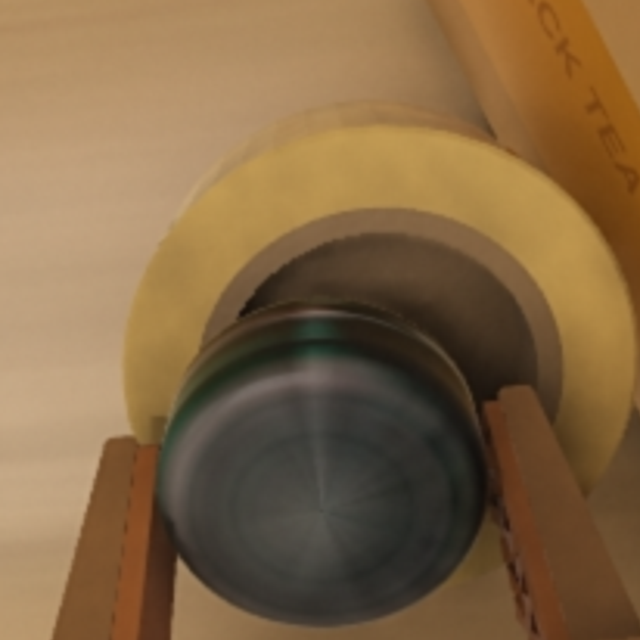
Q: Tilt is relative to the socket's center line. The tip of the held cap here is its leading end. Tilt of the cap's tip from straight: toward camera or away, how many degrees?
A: Toward, 4°
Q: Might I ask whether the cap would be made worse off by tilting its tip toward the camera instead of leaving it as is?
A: Yes
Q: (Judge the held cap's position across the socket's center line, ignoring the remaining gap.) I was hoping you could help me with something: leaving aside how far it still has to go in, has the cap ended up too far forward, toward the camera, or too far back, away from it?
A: back
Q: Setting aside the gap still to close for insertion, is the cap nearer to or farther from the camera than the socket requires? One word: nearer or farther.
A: farther
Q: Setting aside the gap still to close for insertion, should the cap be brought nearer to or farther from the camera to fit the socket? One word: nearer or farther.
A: nearer
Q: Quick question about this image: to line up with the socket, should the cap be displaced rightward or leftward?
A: It should be displaced rightward.
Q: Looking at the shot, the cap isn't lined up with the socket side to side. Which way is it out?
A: Left
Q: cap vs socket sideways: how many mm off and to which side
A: 8.6 mm, left
